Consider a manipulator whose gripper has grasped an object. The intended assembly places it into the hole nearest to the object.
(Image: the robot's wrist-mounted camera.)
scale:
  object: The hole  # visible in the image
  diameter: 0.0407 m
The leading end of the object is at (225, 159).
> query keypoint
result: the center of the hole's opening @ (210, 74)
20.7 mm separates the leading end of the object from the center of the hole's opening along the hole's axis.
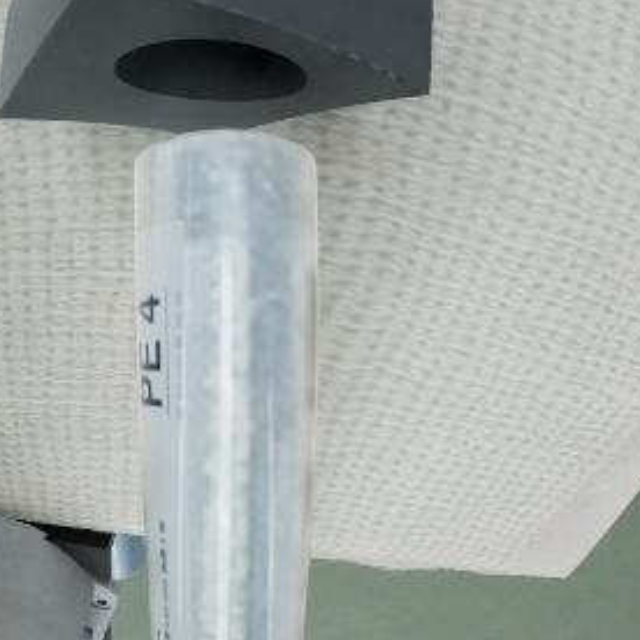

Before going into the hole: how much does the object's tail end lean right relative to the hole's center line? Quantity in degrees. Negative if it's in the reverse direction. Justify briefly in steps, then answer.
Leading end at (225, 159)
50 mm back along its center line: (228, 383)
If it were straight, that would be at (208, 377)
The difference has a component of 18.7 px right
At about 4.56 px/mm, that's 18.7 / 4.56 = 4.1 mm
Its tail end leans asin(4.1 / 50) = 5° that way, so its leading end points left
Answer: 5

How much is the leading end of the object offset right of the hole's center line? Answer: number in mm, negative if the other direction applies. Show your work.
Leading end at (225, 159), hole at (210, 74)
Gap along the axis ≈ 20.7 mm
Pushed straight in, it lands at (232, 75)
Its miss has a component of 21.6 px right
Scale that way ≈ 4.77 px/mm
Offset = 21.6 / 4.77 = 4.5 mm
Answer: 4.5

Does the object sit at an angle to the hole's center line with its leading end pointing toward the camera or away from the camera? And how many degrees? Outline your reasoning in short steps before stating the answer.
If it were straight, the object would be seen about 78° from end-on
It's seen about 69° from end-on
Its tail end leans 78 - 69 = 9° toward the camera, so its leading end points away from the camera
Answer: 9° away

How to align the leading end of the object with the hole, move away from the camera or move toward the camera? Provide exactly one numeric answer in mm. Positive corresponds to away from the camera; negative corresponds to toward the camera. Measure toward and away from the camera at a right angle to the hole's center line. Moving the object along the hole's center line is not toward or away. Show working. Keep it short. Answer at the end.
Leading end at (225, 159), hole at (210, 74)
Gap along the axis ≈ 20.7 mm
Pushed straight in, it lands at (232, 75)
Its miss has a component of 0.4 px toward the camera
Scale that way ≈ 1.48 px/mm
Offset = 0.4 / 1.48 = 0.3 mm
Answer: 0.3

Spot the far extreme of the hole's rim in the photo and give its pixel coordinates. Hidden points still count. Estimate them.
(210, 100)

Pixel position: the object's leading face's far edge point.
(222, 185)

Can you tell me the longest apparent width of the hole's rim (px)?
194

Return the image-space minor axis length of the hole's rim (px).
61

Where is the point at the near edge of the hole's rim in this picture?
(211, 39)

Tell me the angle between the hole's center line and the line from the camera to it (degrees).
69
